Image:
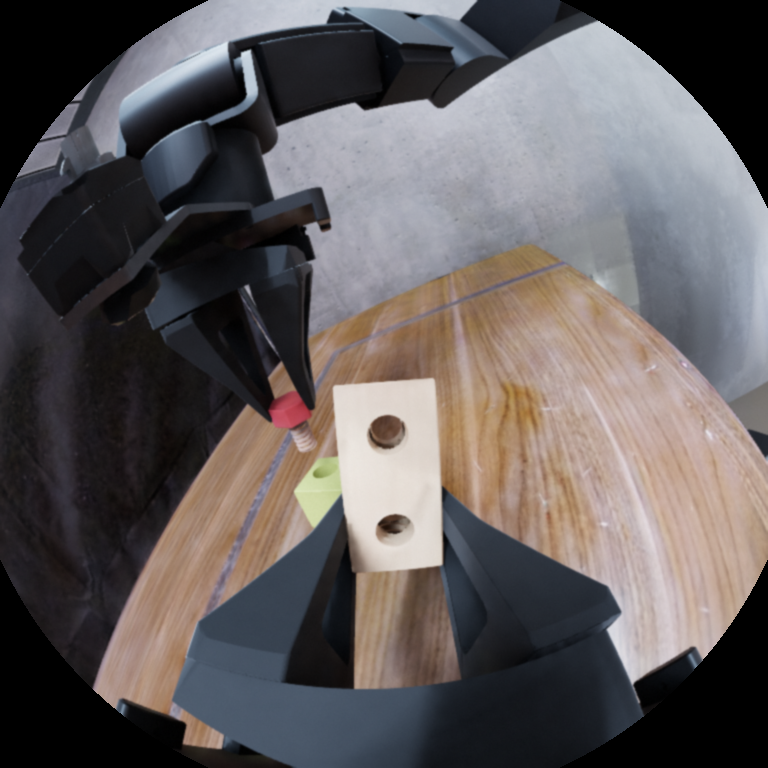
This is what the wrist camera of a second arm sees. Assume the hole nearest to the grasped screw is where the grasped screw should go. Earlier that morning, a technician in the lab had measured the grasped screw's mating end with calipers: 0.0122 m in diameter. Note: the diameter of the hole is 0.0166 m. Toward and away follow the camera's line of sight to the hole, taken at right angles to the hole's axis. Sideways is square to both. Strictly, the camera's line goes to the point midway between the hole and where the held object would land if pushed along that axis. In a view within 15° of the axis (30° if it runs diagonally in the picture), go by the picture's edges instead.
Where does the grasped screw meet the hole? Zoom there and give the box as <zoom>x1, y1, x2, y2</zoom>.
<zoom>240, 390, 370, 520</zoom>
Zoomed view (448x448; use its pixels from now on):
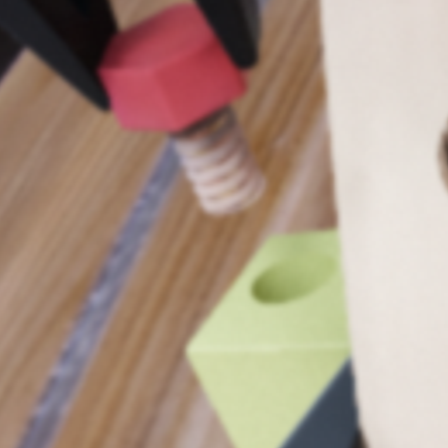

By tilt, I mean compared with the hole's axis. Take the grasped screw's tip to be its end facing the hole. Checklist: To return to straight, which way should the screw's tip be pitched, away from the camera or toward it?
The tip should be pitched 8° toward the camera.
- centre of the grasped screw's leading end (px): [235, 197]
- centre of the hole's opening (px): [293, 277]
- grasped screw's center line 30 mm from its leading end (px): [170, 50]
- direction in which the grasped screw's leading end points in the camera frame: [0.25, 0.89, 0.39]
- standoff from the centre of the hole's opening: 19 mm
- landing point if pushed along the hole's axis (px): [272, 283]
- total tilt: 8 deg
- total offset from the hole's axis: 4 mm
